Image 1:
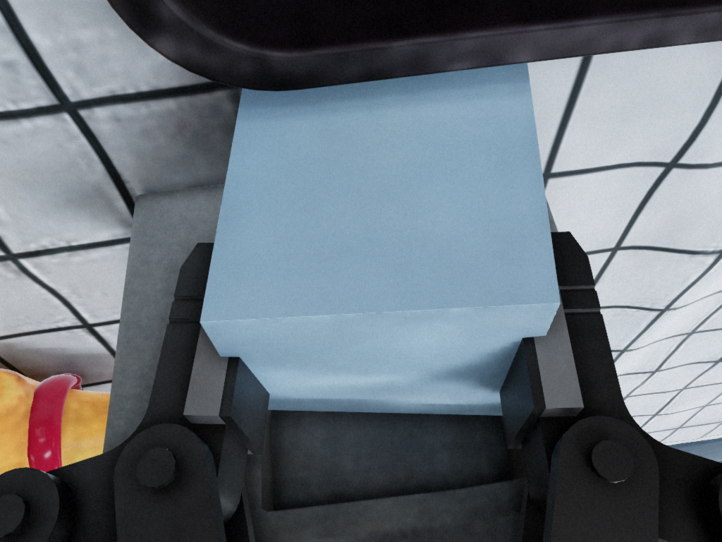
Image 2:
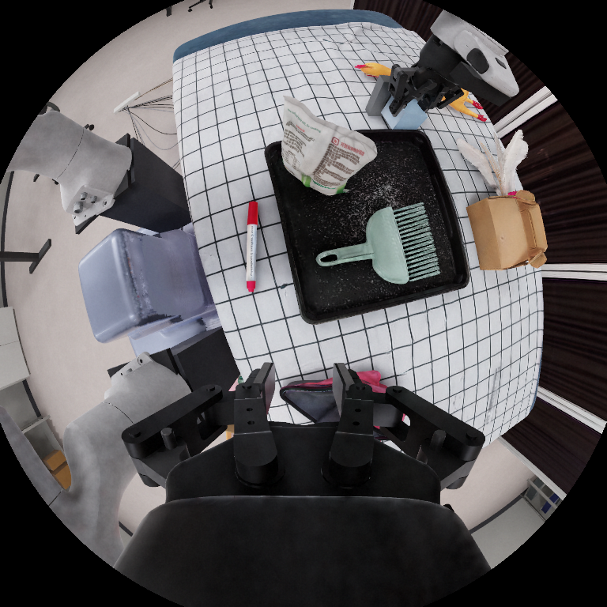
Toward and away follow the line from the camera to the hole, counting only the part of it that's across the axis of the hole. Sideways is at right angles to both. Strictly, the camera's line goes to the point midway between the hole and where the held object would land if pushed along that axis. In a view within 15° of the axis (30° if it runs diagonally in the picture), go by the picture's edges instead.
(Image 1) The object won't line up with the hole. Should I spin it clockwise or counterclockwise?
Spin it 8° counterclockwise.
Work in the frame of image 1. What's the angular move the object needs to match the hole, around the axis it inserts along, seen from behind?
8 degrees counterclockwise
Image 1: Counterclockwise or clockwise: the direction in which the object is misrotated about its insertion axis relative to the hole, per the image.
clockwise
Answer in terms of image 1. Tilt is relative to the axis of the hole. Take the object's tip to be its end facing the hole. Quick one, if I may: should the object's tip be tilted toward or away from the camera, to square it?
Toward
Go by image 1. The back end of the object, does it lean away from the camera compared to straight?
No
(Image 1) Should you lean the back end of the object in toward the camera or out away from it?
away
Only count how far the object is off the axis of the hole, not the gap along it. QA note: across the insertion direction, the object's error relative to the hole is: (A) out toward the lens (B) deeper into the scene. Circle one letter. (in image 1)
B
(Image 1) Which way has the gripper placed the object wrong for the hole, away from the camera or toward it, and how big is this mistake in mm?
Away from the camera, 14.5 mm.
